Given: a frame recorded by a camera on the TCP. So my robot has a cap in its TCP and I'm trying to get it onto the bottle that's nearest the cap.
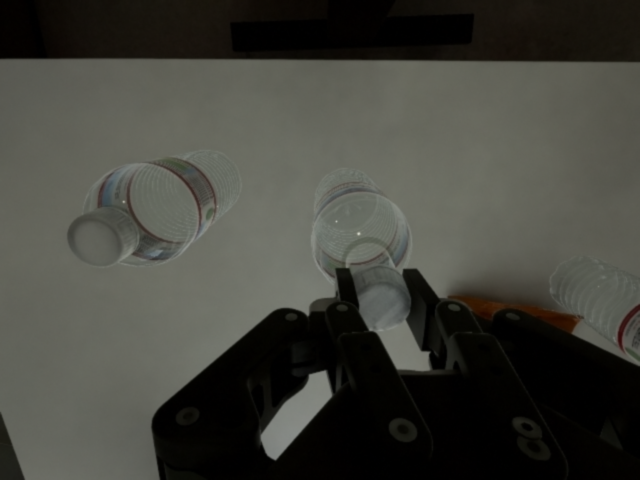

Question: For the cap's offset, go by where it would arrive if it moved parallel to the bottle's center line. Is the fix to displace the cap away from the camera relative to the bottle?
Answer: No
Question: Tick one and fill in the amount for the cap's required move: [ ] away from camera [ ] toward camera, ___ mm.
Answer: Toward camera, 3.2 mm
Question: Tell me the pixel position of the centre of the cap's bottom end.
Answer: x=375, y=289
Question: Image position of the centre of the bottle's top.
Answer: x=368, y=263
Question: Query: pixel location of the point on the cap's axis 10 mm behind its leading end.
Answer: x=379, y=301
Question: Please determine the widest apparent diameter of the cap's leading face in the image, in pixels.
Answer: 59 px
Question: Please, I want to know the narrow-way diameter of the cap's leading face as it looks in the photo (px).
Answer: 48 px
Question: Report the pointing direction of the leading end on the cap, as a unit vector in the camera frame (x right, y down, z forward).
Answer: [-0.02, -0.45, 0.90]
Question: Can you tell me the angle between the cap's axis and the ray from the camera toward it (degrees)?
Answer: 36 degrees
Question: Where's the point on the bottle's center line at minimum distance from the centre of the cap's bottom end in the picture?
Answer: x=374, y=283
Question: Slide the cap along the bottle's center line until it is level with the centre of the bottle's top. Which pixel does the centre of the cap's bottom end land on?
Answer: x=369, y=269
